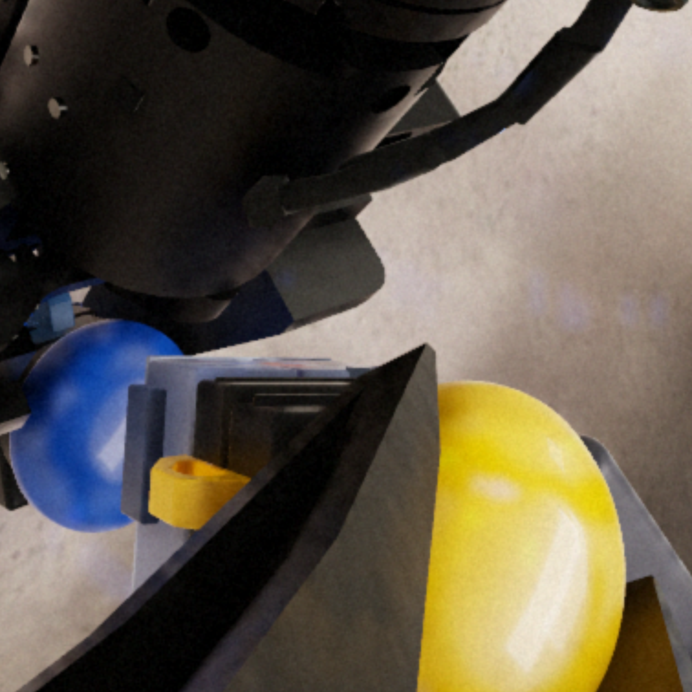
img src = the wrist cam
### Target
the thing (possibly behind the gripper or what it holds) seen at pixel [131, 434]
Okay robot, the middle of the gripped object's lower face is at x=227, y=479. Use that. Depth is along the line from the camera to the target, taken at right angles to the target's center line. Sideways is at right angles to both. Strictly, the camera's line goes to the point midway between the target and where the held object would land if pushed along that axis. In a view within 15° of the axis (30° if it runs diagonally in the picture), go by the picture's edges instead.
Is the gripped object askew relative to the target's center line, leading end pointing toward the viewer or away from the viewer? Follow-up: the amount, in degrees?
away, 13°
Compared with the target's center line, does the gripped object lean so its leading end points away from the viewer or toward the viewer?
away
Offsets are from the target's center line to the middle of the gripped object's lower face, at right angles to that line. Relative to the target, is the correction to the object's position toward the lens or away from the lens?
Away from the lens
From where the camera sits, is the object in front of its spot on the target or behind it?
in front
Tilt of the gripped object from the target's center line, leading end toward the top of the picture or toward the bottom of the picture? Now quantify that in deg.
0°
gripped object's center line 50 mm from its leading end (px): x=403, y=547
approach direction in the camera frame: [-0.65, 0.02, 0.76]
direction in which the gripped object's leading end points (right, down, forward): [-0.49, 0.13, 0.86]
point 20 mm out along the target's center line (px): x=190, y=457
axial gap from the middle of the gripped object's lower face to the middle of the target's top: 36 mm
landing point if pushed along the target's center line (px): x=113, y=433
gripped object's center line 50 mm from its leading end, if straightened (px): x=465, y=575
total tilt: 13°
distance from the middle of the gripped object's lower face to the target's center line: 4 mm
